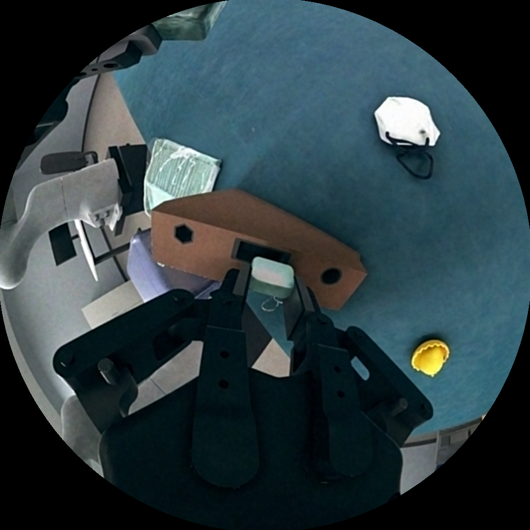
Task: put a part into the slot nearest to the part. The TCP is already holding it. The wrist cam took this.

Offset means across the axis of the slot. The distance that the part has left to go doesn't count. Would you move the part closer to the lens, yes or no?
Yes
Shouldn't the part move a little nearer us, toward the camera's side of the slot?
Yes
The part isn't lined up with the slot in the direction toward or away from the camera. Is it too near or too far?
Too far
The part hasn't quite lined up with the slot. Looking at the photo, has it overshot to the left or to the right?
It has overshot to the right.
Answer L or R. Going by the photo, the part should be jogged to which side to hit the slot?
L
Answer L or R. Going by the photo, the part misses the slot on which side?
R
